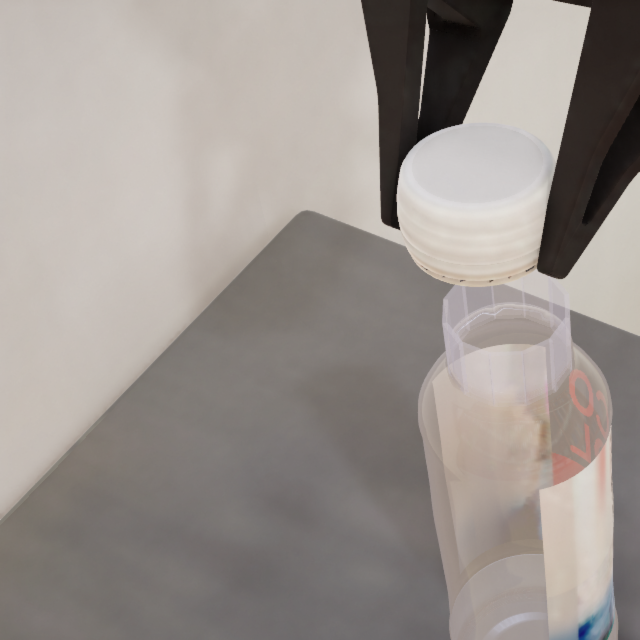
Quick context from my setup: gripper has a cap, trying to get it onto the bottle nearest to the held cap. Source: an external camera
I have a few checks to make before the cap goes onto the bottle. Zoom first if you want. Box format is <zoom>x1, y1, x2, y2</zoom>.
<zoom>300, 50, 630, 380</zoom>
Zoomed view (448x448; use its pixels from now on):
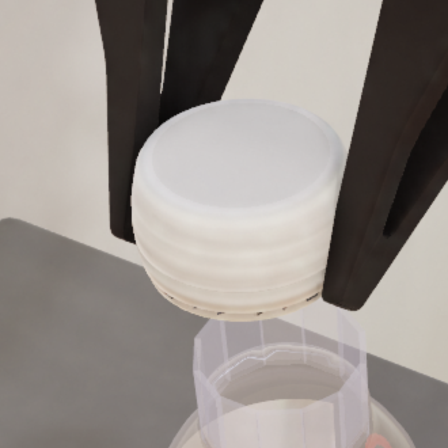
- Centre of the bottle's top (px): (279, 350)
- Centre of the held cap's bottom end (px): (245, 257)
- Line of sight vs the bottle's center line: 44°
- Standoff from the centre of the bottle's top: 31 mm
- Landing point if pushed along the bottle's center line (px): (256, 368)
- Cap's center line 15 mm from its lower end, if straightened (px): (240, 199)
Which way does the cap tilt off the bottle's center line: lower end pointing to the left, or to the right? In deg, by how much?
Left, 2°
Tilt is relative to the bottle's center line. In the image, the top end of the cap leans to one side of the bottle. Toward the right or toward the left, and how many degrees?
Toward the right, 2°
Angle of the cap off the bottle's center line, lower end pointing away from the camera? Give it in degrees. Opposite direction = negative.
-4
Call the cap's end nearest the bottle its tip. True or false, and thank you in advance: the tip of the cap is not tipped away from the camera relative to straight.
True
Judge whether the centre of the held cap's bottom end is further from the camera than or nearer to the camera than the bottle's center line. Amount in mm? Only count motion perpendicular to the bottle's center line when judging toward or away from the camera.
Nearer, 4 mm
